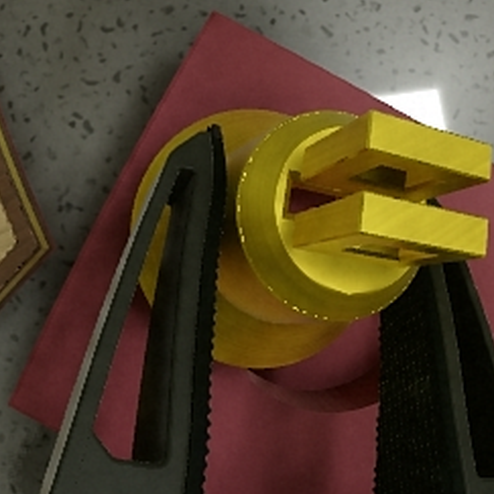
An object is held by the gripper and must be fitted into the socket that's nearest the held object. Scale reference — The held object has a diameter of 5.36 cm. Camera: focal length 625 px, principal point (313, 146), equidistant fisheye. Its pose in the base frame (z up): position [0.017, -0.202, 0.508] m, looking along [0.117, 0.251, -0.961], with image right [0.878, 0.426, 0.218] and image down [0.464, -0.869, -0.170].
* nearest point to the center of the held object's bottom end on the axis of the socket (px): (350, 297)
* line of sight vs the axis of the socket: 15.3°
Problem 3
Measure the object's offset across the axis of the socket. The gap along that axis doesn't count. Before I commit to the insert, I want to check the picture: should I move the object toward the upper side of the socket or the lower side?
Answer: Move it toward the lower side in the picture.
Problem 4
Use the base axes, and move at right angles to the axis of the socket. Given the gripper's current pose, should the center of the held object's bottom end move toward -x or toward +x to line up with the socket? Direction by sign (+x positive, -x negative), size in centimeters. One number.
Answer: 2.2
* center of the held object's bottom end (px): (262, 236)
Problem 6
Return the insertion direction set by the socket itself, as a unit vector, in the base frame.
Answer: [0.00, 0.00, -1.00]
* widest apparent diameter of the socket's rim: 239 px
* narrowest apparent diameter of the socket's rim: 231 px
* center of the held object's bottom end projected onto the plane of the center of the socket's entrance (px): (256, 237)
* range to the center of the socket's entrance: 14.1 cm
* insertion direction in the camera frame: [-0.22, 0.17, 0.96]
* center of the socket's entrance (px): (338, 294)
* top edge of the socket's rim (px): (338, 174)
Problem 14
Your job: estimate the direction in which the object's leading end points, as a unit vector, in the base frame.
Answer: [-0.14, -0.15, -0.98]
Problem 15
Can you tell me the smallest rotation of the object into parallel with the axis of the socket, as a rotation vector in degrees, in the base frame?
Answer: [8, -8, 0]
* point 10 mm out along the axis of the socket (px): (350, 297)
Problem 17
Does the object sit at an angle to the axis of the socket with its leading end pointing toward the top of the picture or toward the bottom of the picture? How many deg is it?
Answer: 4.0° down
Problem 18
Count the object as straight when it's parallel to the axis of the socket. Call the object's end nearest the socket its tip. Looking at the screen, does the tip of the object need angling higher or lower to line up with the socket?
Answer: Higher
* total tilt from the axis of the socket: 11.8°
